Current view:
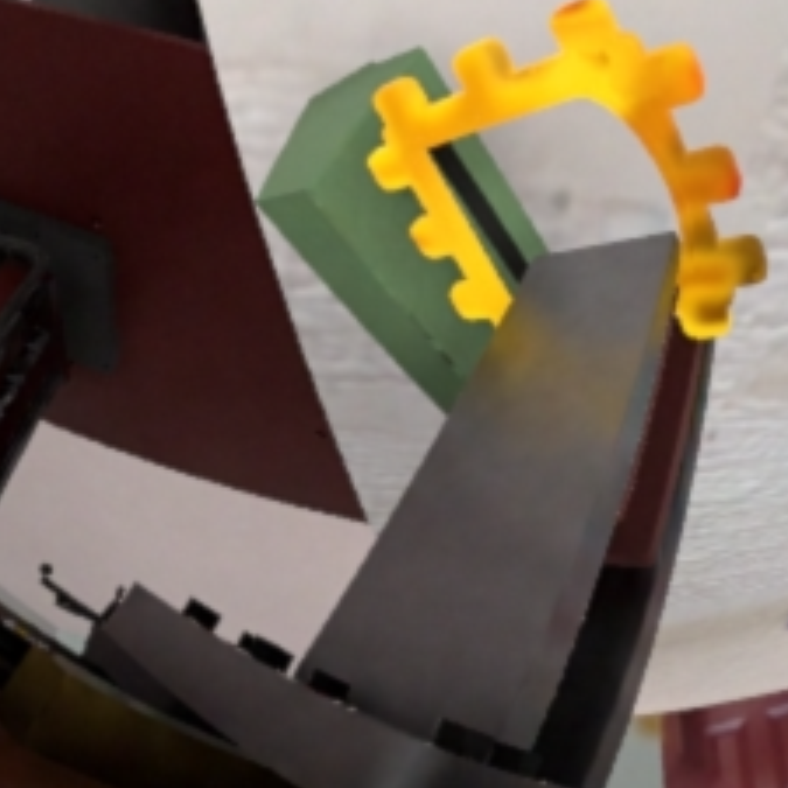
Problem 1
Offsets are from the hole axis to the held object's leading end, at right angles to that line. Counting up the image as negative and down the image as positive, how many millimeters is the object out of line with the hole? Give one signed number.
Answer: +1.4 mm

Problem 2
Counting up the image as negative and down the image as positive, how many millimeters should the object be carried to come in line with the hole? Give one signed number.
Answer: -1.4 mm

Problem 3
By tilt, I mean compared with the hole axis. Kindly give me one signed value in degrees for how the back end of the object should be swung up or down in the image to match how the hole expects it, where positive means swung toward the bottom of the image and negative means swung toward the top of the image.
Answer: +3.9°

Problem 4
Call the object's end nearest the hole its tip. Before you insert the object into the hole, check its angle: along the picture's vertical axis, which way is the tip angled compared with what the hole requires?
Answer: Down

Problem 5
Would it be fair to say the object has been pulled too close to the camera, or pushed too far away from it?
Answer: pulled

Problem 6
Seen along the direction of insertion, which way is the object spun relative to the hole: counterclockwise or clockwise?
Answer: It's spun clockwise.

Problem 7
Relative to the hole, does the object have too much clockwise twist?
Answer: Yes.

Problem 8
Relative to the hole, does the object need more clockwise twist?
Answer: No.
